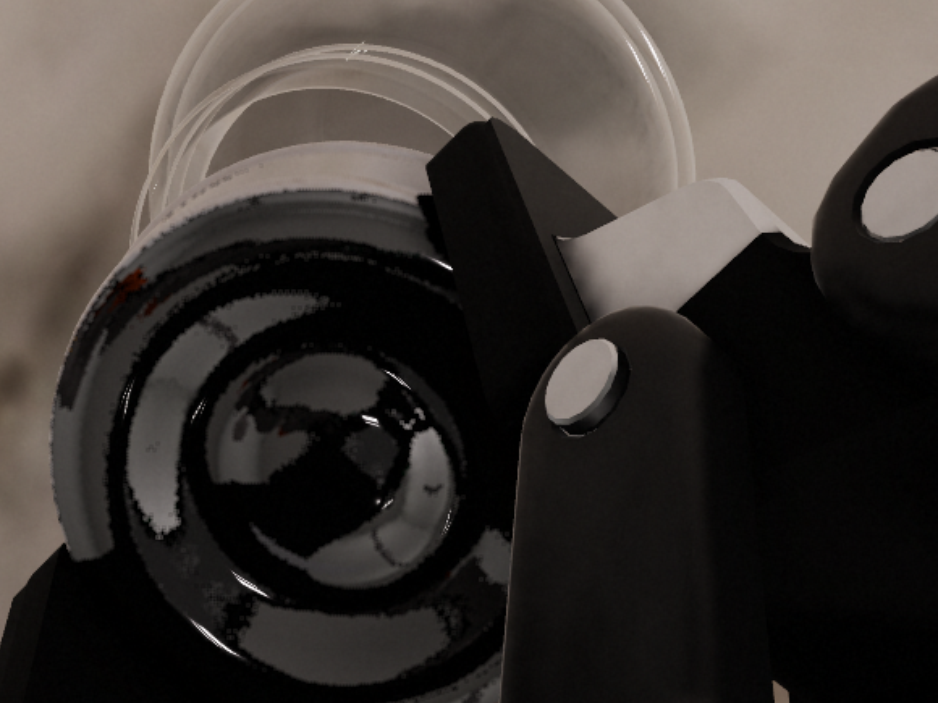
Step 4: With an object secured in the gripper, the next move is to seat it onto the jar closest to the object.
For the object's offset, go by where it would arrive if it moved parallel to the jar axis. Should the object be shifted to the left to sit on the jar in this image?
Yes
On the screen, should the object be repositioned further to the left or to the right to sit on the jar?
It should be repositioned further to the left.
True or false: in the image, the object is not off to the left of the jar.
True
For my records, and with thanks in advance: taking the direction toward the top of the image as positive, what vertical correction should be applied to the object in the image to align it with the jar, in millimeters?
+7 mm
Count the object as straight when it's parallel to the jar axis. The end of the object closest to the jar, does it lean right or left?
It leans left.
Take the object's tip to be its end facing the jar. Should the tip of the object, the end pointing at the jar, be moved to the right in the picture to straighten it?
Yes
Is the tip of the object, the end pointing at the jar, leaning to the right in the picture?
No
